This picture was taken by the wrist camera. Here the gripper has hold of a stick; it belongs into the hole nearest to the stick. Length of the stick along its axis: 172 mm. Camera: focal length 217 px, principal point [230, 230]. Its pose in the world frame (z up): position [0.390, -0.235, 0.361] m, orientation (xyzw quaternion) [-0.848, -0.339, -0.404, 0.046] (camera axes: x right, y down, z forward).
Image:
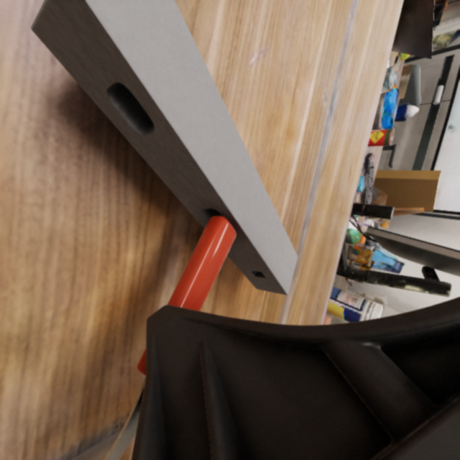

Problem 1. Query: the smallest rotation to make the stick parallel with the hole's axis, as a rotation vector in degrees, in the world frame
[0, 0, 0]
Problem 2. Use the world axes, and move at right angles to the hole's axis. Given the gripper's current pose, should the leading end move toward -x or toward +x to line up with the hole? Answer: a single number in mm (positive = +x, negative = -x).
-2.8
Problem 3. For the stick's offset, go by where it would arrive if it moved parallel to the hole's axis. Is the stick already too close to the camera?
Yes
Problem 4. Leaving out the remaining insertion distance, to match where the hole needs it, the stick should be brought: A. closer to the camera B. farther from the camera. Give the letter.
B
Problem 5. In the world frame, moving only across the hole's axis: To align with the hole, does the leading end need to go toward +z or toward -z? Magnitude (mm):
5.9 mm -z
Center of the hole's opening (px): [216, 220]
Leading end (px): [225, 223]
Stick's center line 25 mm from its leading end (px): [208, 256]
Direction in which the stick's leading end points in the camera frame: [0.37, -0.79, 0.49]
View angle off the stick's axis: 60 deg
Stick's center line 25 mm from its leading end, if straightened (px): [208, 256]
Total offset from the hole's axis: 6.6 mm
